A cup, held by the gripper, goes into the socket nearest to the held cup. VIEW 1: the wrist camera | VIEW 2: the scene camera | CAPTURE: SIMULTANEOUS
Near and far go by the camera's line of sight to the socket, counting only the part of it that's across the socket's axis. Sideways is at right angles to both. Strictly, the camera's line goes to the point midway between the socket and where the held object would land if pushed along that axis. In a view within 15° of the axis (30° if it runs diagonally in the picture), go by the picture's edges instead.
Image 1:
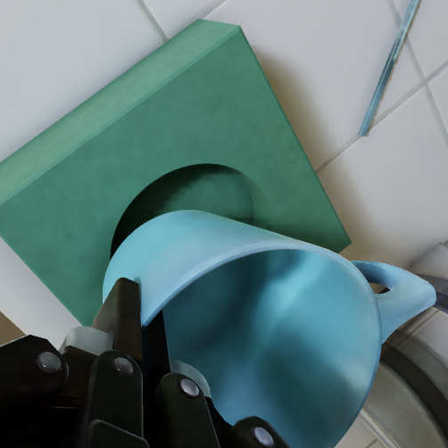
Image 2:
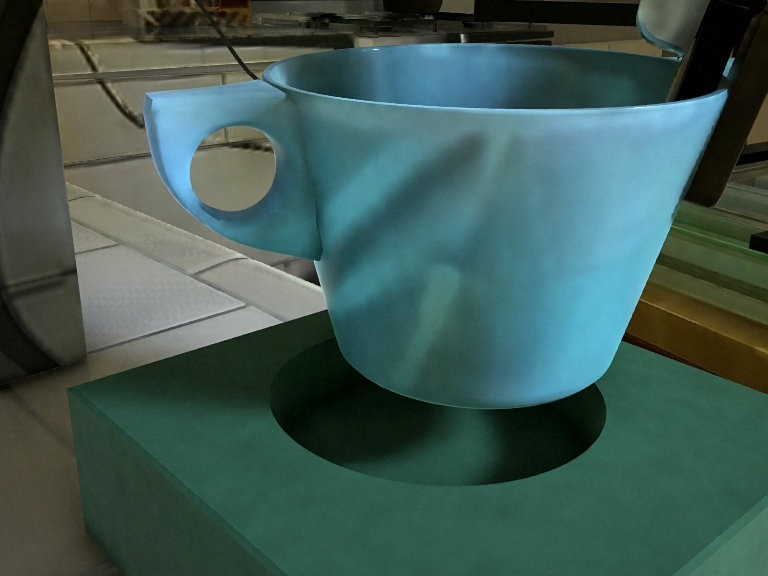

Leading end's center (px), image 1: (176, 280)
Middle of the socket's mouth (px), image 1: (195, 246)
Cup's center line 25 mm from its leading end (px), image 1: (201, 312)
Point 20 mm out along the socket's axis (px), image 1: (214, 269)
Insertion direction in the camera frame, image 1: [-0.28, -0.29, 0.91]
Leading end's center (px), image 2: (472, 342)
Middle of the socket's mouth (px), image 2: (436, 390)
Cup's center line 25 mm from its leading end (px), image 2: (478, 246)
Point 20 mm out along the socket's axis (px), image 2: (439, 311)
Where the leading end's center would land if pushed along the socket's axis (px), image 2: (471, 367)
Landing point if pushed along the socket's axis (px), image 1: (170, 271)
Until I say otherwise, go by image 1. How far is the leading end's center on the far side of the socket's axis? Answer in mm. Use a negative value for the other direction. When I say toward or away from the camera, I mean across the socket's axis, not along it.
3
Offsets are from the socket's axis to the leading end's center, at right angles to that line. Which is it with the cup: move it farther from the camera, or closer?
Move it closer to the camera, 3 mm.
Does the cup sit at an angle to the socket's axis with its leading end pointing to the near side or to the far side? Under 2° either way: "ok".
ok
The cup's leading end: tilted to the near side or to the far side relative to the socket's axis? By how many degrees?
1° to the far side
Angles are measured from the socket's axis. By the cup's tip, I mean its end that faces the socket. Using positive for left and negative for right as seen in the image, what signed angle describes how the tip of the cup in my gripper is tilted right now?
2°
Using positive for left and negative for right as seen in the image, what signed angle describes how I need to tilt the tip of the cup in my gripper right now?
-2°
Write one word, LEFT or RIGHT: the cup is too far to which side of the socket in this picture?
LEFT
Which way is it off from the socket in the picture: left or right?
Left
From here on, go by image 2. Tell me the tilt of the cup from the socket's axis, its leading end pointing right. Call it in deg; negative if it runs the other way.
0
